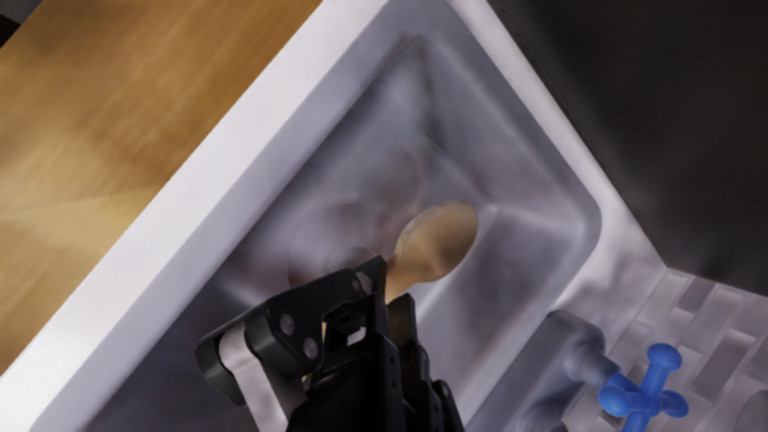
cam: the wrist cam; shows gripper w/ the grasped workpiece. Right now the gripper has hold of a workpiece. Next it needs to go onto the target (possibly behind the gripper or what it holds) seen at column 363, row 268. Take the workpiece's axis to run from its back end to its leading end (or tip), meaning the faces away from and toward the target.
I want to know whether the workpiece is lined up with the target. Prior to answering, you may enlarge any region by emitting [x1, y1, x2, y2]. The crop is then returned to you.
[200, 52, 580, 432]
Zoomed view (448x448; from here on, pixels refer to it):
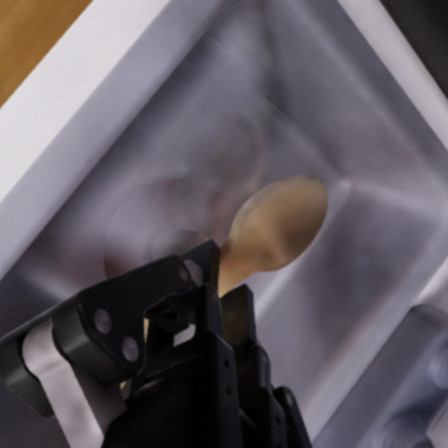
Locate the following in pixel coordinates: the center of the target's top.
(192, 255)
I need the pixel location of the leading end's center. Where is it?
(202, 277)
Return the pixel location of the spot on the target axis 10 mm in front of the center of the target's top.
(197, 261)
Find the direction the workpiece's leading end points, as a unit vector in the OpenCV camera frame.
[-0.31, -0.19, 0.93]
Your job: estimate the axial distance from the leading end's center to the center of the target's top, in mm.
34
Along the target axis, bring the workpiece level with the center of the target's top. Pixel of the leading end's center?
(184, 254)
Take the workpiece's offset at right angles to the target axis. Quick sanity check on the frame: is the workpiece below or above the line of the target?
Above
